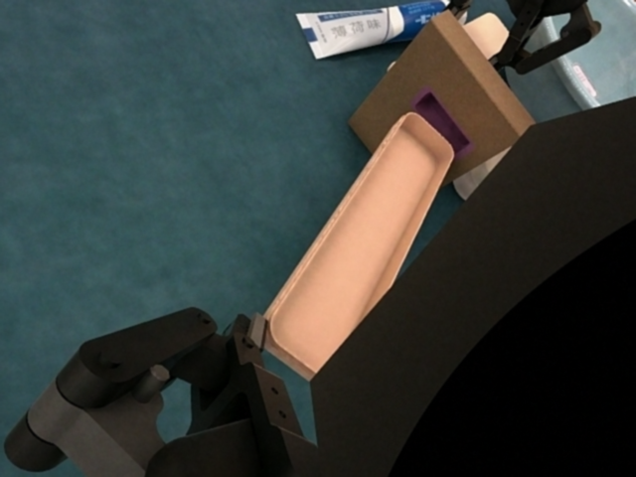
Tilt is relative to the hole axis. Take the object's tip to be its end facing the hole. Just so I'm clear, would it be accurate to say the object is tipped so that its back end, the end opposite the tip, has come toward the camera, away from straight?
Yes
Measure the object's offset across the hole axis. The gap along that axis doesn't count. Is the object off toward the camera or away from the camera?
away from the camera
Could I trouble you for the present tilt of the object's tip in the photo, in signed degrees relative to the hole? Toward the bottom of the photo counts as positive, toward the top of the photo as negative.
-14°
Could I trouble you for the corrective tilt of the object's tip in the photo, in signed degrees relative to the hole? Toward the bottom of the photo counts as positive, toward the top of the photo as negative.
+14°
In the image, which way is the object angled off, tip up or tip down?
Tip up
